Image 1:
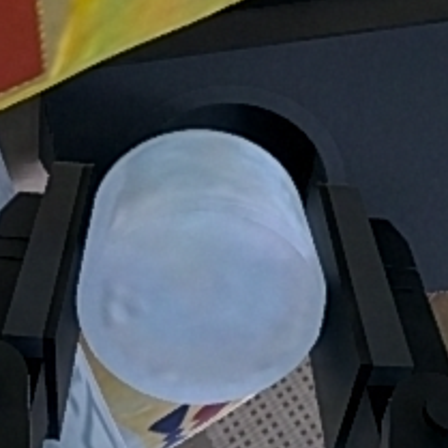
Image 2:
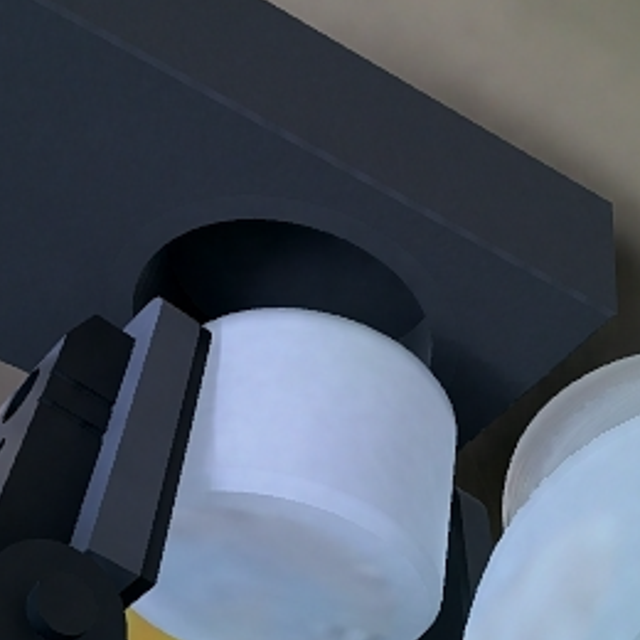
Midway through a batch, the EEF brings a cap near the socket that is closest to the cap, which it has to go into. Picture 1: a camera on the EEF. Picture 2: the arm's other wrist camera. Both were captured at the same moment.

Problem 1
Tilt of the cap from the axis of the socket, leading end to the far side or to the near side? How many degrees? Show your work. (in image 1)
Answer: If it were straight, the cap would be seen about 32° from end-on
It's seen about 32° from end-on
Its rear end leans 32 - 32 = 0°
So: 0°
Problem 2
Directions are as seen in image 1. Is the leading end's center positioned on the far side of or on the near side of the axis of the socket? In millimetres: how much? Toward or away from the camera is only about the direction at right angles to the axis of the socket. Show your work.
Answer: Image 1: leading end at (196, 221), socket at (226, 197)
Image 2: leading end at (305, 413), socket at (280, 338)
Let g be the gap along the axis, d the offset away from image 1's camera, and s the offset to the right in image 1
s ≈ -6.0 mm
In image 1 it looks 3.6 mm out along the axis: 0.51 g + 0.86 d + 0.04 s = 3.6
In image 2 it looks 8.2 mm out along the axis: 0.74 g - 0.65 d - 0.2 s = 8.2
Solving: g = 8.8 mm, d = -0.8 mm
So: Near side, 0.8 mm
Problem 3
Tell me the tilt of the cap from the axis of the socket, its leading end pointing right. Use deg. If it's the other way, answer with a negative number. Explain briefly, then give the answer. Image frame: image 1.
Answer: Leading end at (196, 221)
20 mm back along its center line: (200, 292)
If it were straight, that would be at (200, 292)
The difference has a component of 0.1 px left
At about 6.49 px/mm, that's 0.1 / 6.49 = 0.0 mm
Its rear end leans asin(0.0 / 20) = 0° that way
So: 0
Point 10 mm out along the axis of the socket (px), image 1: (230, 225)
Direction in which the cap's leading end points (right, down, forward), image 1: [0.01, -0.40, 0.92]
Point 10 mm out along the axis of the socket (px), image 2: (264, 396)
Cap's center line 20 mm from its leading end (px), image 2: (273, 551)
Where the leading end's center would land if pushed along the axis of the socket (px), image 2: (317, 361)
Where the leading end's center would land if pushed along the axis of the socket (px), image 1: (194, 196)
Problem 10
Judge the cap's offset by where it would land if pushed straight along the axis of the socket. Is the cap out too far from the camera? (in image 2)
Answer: Yes
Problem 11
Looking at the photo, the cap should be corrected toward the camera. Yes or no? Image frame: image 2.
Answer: Yes
